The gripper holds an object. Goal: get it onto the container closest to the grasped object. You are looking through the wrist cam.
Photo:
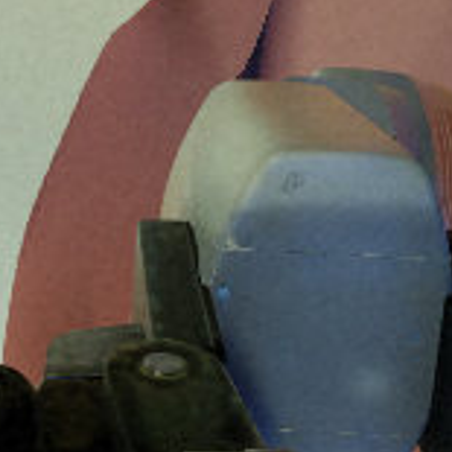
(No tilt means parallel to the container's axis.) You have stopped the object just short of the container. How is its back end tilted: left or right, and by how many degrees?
Right, 24°
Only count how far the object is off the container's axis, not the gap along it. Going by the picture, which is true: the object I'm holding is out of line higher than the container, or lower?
lower
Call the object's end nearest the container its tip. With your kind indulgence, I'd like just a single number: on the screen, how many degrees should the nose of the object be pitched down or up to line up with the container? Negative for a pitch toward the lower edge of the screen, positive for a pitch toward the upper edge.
-13°
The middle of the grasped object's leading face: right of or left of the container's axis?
Left
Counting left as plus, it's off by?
5 mm
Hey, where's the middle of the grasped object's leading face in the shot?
[258, 232]
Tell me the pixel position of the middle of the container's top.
[313, 207]
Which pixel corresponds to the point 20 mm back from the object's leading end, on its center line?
[283, 277]
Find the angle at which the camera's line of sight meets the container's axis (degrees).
12
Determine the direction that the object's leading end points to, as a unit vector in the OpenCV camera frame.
[0.00, -0.31, 0.95]
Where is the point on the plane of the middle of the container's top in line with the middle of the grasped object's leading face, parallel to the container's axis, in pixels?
[279, 226]
